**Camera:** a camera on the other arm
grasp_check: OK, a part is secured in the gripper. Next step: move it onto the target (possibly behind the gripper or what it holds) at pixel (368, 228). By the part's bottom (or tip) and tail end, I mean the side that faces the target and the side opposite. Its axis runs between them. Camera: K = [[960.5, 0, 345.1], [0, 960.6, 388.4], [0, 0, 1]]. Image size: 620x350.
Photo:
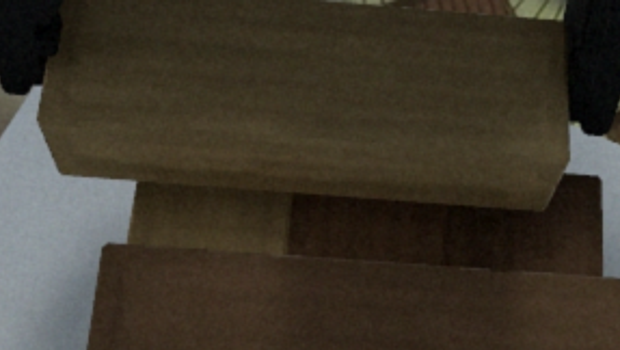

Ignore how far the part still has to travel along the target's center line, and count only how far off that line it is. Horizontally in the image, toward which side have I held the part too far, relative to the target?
The left.
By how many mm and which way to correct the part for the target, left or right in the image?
9.3 mm right
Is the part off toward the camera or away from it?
away
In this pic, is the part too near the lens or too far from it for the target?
Too far
